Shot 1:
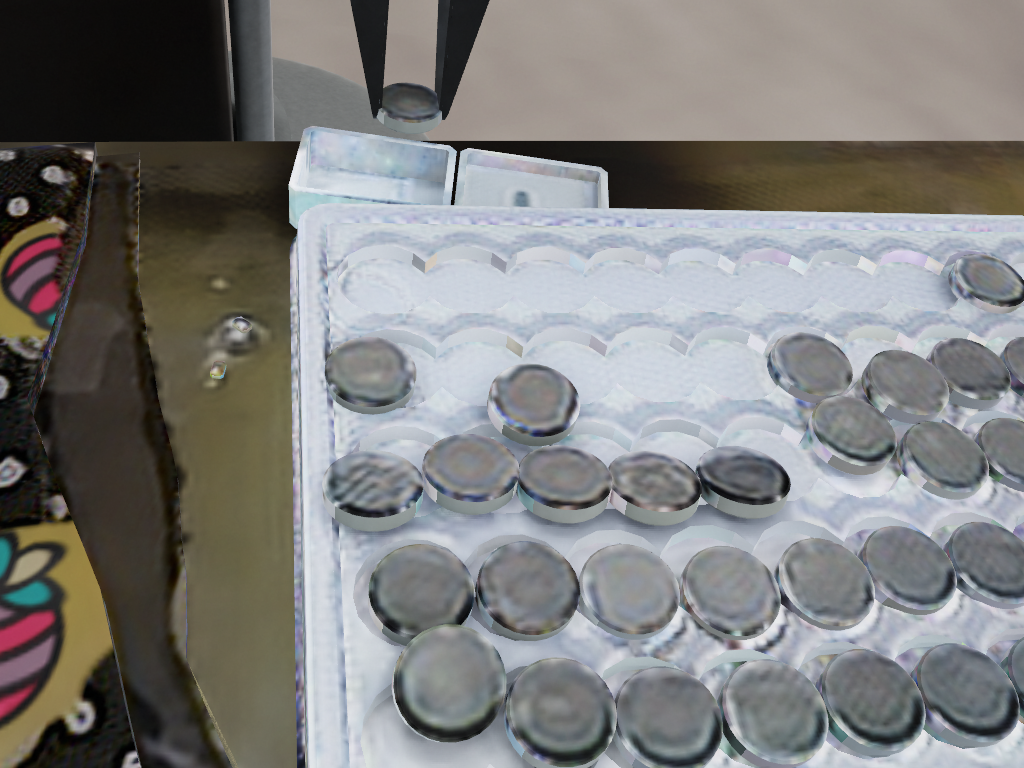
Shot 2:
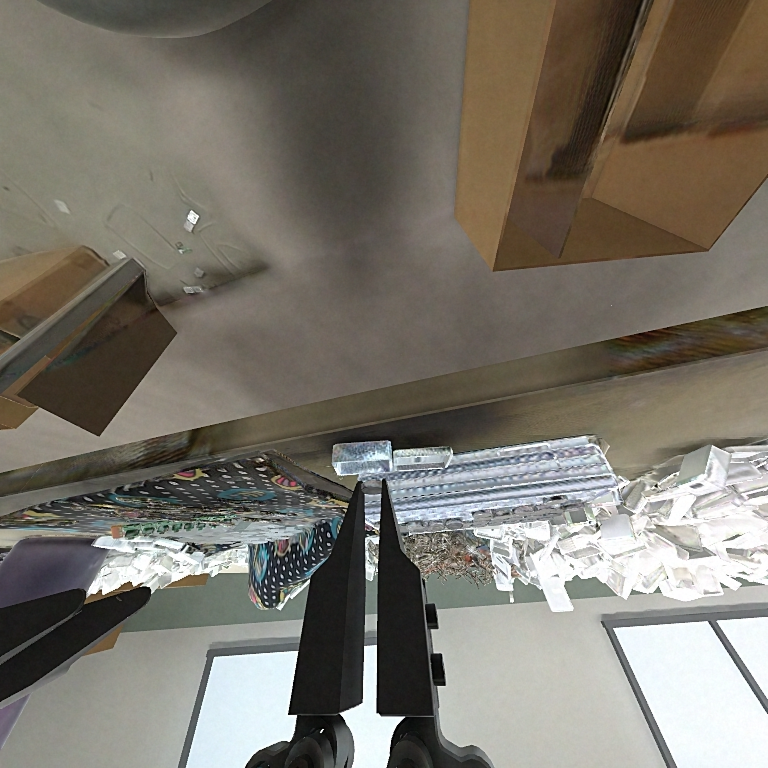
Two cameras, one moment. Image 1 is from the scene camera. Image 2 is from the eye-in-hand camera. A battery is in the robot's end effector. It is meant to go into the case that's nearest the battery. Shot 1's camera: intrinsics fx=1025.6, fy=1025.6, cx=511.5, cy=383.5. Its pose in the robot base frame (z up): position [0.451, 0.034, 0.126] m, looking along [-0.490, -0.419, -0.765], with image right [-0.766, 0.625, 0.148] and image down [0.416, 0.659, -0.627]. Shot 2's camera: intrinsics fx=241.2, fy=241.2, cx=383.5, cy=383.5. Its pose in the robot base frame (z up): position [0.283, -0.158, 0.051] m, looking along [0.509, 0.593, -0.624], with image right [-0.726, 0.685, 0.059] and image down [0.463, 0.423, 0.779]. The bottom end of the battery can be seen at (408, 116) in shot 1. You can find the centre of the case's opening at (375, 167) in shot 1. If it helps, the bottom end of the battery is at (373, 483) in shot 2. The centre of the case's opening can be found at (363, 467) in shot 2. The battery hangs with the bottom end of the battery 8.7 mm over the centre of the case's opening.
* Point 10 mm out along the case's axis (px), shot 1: (378, 120)
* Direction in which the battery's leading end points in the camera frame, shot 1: [-0.14, 0.65, 0.74]
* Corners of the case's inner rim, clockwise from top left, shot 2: (334, 463), (389, 459), (389, 471), (340, 474)
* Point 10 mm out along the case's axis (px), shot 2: (363, 489)
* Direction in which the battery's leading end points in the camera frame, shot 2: [-0.05, -0.76, 0.65]
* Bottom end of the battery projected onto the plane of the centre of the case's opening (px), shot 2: (373, 463)
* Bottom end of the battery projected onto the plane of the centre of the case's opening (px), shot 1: (404, 157)
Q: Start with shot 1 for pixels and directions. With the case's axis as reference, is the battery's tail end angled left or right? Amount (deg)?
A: 0°
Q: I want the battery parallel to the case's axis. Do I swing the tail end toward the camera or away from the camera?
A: Toward
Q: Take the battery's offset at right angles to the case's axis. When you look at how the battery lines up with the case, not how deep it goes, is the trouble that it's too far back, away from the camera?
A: Yes
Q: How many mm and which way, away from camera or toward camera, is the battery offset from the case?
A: 3 mm away from the camera.
